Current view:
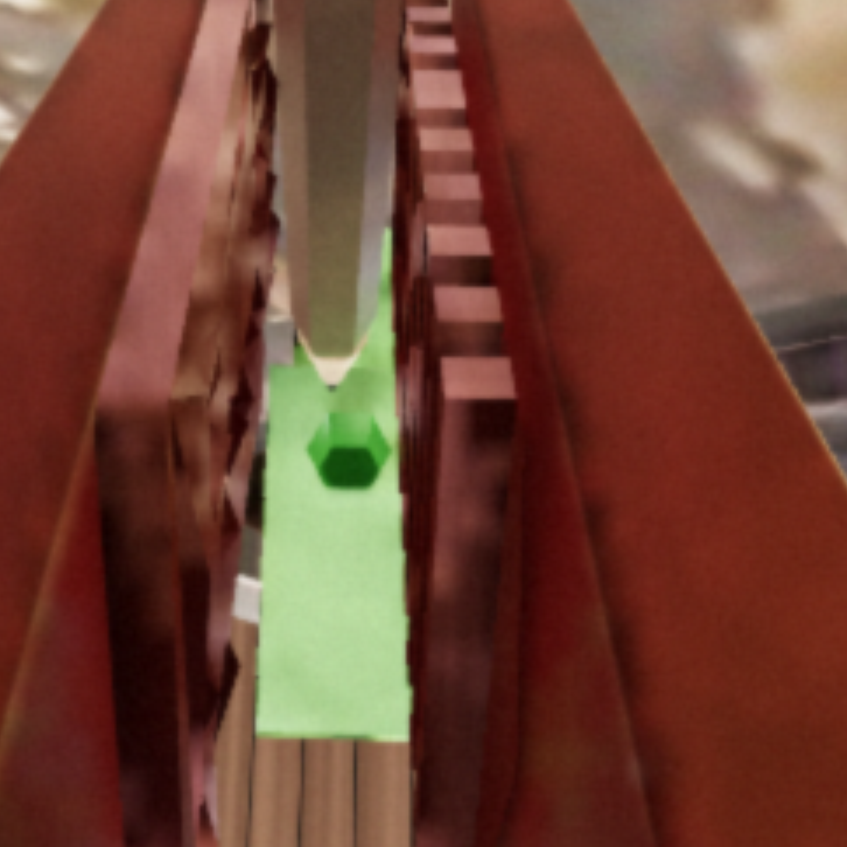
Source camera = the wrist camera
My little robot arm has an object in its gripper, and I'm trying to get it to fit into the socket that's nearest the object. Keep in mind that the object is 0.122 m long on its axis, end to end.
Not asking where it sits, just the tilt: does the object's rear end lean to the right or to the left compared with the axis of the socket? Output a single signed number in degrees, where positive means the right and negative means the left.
1.1
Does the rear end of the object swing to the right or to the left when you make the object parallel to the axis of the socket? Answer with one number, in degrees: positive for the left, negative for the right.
1.1
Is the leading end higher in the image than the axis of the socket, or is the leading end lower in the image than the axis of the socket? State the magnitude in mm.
higher, 5.8 mm
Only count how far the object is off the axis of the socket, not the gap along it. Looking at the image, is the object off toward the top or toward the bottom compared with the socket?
It's off toward the top of the image.
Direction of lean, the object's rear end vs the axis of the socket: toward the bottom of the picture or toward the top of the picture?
up
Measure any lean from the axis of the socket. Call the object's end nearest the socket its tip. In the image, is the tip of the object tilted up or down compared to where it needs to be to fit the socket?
down
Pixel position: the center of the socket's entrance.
[348, 450]
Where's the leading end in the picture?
[332, 388]
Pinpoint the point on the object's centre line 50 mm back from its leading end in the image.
[337, 131]
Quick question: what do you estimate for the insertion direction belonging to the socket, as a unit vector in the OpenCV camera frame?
[0.01, 0.27, 0.96]
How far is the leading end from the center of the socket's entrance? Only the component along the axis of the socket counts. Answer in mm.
Unclear from nearly end-on: about 0 to 11 mm. A side view would settle it.
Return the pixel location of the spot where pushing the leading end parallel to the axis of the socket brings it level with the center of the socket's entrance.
[332, 389]
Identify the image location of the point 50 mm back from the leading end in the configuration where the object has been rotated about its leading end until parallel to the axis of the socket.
[321, 255]
